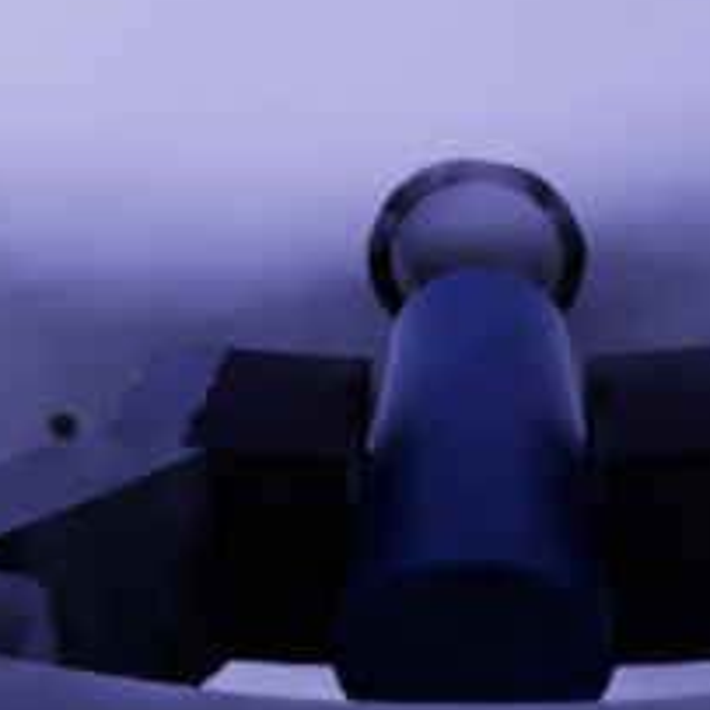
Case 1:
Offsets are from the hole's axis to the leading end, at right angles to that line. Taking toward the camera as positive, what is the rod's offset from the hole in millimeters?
-3.5 mm

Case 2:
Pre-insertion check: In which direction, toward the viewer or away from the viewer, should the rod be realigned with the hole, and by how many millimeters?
Toward the viewer, 3.5 mm
